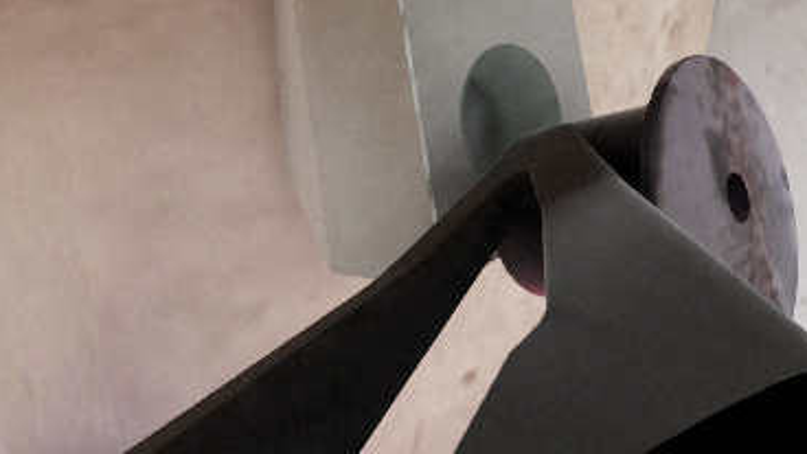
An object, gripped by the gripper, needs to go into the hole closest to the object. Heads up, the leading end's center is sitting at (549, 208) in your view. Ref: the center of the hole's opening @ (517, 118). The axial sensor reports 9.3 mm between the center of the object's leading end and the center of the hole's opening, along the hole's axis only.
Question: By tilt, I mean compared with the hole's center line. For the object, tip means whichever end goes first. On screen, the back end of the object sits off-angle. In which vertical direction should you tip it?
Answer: Down
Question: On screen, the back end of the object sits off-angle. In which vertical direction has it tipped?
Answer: Up
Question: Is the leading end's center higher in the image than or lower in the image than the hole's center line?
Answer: Lower
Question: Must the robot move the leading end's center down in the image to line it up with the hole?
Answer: No
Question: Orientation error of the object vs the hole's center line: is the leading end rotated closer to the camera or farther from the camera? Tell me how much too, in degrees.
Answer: 8° farther
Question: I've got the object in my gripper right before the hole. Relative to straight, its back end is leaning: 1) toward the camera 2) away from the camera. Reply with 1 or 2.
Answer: 1
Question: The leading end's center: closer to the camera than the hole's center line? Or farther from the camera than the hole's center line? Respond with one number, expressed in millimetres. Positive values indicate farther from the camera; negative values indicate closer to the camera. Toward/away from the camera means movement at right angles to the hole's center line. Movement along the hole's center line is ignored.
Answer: -1.7
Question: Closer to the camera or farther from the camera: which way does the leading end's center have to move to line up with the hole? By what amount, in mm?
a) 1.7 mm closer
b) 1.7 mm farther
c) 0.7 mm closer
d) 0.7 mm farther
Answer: b
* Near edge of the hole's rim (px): (460, 115)
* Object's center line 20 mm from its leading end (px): (621, 204)
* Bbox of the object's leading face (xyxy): [485, 129, 600, 297]
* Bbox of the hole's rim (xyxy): [460, 43, 562, 198]
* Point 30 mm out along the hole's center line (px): (626, 104)
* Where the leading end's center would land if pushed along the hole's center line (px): (517, 208)
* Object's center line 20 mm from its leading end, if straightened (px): (629, 209)
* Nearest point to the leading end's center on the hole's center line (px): (548, 114)
